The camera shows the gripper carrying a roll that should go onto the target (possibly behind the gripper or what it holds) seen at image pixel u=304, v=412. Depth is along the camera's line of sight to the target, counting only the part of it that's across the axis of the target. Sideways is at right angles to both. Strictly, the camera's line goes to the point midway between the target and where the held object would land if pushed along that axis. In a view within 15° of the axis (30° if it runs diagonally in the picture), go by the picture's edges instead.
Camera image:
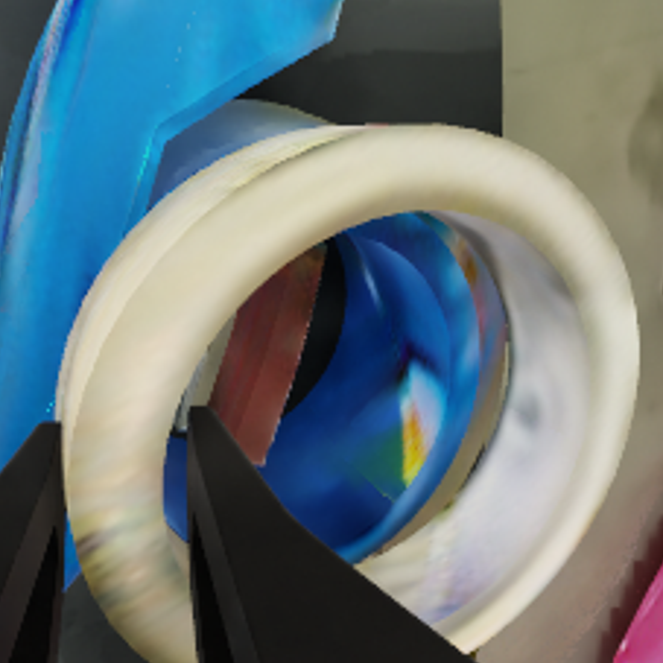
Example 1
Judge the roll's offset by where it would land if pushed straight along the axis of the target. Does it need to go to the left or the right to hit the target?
left
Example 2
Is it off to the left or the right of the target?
right
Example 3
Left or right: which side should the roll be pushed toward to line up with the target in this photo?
left
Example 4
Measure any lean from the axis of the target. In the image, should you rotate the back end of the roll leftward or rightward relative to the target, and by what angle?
Leftward, 4.4°
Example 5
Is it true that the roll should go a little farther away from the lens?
Yes
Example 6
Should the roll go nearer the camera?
No
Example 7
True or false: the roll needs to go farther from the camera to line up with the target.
True
